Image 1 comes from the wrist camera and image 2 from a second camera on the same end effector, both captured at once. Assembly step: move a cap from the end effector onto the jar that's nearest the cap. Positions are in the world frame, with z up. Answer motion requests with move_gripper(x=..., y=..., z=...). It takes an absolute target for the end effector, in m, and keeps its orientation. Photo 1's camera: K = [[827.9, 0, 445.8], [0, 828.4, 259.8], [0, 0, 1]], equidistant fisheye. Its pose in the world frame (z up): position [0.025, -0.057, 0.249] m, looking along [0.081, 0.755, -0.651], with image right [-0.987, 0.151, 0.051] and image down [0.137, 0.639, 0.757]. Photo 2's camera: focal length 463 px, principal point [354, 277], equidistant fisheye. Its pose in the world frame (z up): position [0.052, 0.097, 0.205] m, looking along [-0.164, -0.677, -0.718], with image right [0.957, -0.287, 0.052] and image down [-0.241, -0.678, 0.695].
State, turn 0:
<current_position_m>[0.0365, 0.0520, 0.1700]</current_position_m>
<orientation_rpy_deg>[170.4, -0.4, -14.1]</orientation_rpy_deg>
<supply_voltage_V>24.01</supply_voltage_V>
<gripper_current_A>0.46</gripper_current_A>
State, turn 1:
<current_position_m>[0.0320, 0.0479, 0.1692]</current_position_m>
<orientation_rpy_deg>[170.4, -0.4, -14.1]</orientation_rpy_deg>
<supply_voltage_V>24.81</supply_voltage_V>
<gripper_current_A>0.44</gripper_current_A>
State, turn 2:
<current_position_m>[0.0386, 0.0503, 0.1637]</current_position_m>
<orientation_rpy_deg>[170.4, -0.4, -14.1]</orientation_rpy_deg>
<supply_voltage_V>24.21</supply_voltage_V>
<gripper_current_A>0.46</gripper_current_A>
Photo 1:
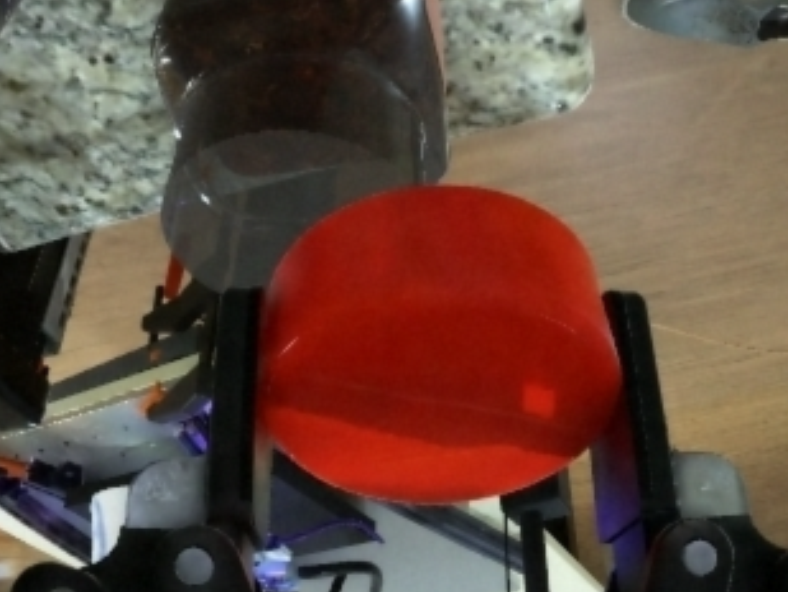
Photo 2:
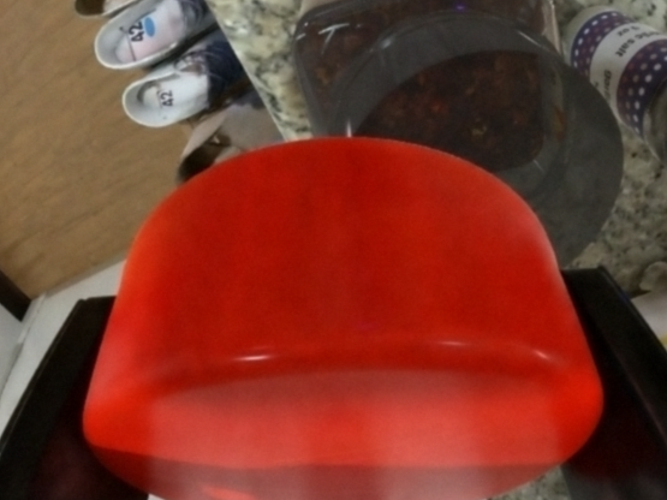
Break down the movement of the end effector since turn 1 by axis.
[0.0066, 0.0024, -0.0055]

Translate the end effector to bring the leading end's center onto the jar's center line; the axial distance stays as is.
move_gripper(x=0.0638, y=0.0475, z=0.1637)
